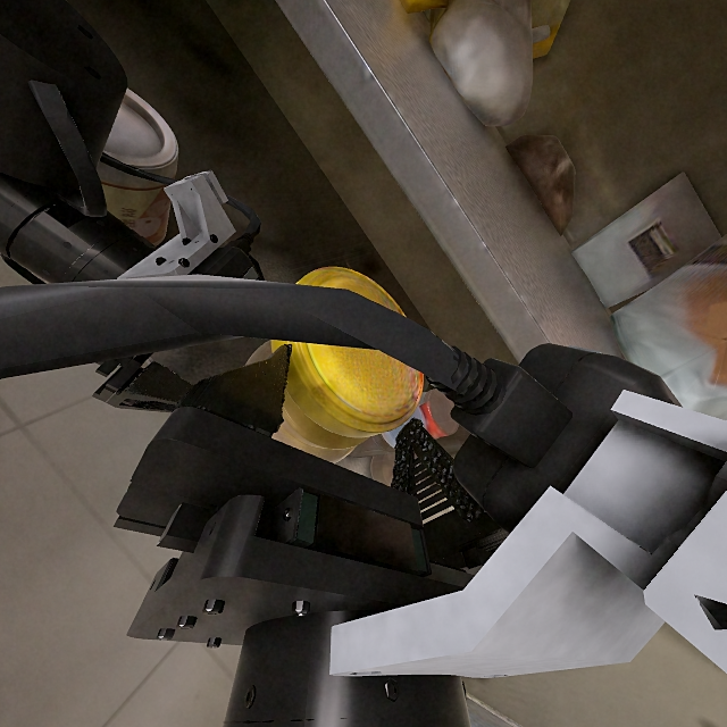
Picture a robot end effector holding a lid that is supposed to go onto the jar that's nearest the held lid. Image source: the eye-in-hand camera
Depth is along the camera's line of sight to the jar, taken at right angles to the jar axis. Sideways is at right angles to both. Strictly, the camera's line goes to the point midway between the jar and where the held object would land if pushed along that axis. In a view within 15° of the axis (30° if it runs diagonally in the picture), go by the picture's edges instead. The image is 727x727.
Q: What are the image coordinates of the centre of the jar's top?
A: (337, 378)
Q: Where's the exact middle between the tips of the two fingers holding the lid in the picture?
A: (351, 392)
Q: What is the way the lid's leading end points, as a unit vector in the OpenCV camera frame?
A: [-0.63, 0.32, 0.70]
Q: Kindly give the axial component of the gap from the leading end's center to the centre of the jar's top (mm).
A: 35 mm
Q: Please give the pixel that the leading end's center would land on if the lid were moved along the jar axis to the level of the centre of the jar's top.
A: (327, 370)
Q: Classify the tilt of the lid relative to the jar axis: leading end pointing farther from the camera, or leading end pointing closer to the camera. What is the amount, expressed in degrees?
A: Closer, 1°
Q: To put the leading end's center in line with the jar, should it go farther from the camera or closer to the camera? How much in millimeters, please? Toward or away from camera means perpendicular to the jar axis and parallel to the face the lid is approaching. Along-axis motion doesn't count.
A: Farther, 4 mm
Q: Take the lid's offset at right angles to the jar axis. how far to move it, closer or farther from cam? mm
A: farther, 4 mm
